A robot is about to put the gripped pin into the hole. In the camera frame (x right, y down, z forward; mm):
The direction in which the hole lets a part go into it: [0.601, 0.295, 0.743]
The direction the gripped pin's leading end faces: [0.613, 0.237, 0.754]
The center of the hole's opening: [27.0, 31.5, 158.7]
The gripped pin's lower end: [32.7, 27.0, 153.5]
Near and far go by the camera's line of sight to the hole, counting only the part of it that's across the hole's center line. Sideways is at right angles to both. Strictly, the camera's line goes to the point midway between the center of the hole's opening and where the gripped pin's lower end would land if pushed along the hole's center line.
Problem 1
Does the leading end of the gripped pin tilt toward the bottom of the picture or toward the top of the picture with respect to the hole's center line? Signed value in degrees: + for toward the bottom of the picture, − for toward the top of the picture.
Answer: -3
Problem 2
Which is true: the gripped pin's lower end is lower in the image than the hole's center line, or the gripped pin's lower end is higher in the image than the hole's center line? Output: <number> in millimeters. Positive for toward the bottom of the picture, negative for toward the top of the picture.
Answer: -5.5
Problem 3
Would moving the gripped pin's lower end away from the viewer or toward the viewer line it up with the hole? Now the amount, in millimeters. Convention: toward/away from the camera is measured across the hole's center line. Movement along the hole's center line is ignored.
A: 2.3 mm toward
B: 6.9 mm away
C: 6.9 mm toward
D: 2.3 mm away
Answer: B
